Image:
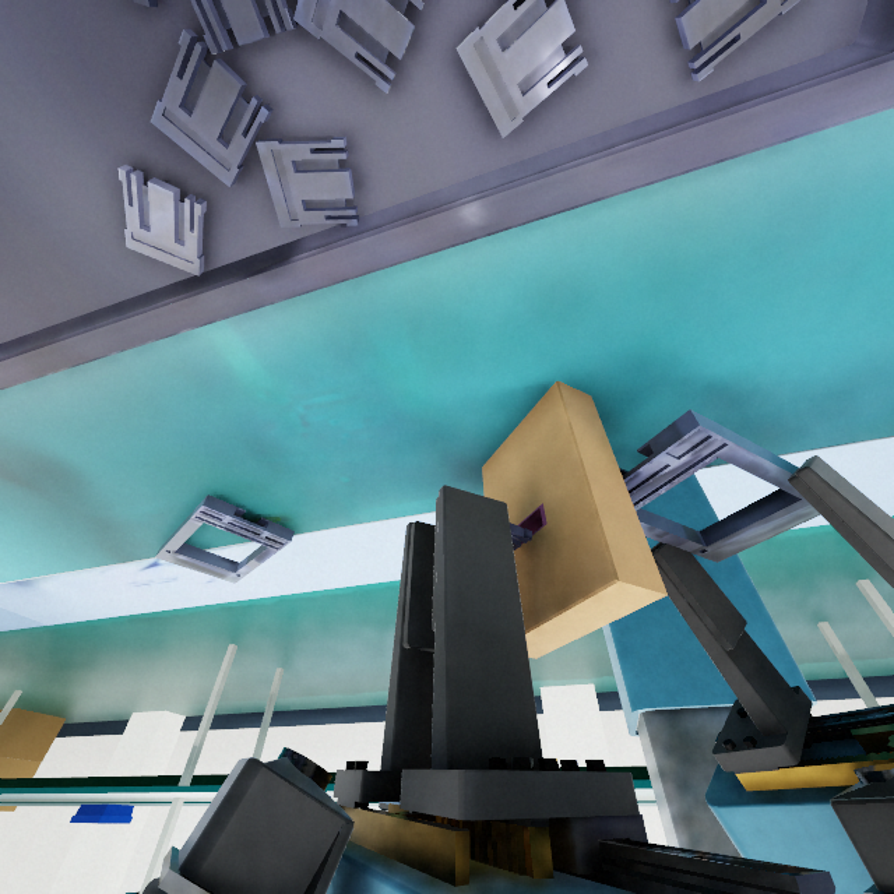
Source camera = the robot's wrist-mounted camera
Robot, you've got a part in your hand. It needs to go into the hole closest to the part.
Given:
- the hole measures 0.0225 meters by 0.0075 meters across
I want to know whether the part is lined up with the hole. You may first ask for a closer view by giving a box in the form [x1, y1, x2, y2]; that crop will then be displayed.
[420, 470, 560, 610]
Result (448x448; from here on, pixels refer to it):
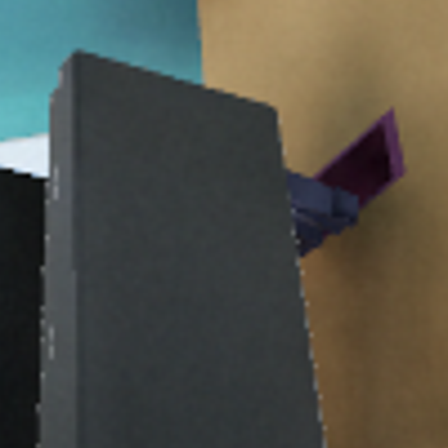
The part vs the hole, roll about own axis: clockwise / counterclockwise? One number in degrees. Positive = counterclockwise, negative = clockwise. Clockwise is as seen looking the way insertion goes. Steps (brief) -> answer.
Across its leading end, its midline runs from (307, 253) to (309, 226)
Matched to the hole, that would run from (309, 252) to (308, 227)
So it's rolled about 7° clockwise
Final answer: -7
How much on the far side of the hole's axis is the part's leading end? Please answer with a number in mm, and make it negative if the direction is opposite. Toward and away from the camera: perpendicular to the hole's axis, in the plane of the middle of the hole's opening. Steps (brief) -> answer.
Leading end at (308, 240), hole at (329, 197)
Gap along the axis ≈ 2.5 mm
Pushed straight in, it lands at (327, 245)
Its miss has a component of 10.0 px towards the camera
Scale that way ≈ 4.8 px/mm
Offset = 10.0 / 4.8 = 2.1 mm
Final answer: -2.1
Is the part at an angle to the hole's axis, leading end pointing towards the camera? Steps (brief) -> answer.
If it were straight, the part would be seen about 58° from end-on
It's seen about 62° from end-on
Its back end leans 62 - 58 = 4° away from the camera, so its leading end points towards the camera
Final answer: yes
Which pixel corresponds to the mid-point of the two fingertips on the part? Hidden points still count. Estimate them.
(108, 150)
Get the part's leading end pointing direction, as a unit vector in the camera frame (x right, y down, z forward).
[0.87, 0.42, 0.25]
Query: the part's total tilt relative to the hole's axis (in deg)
7
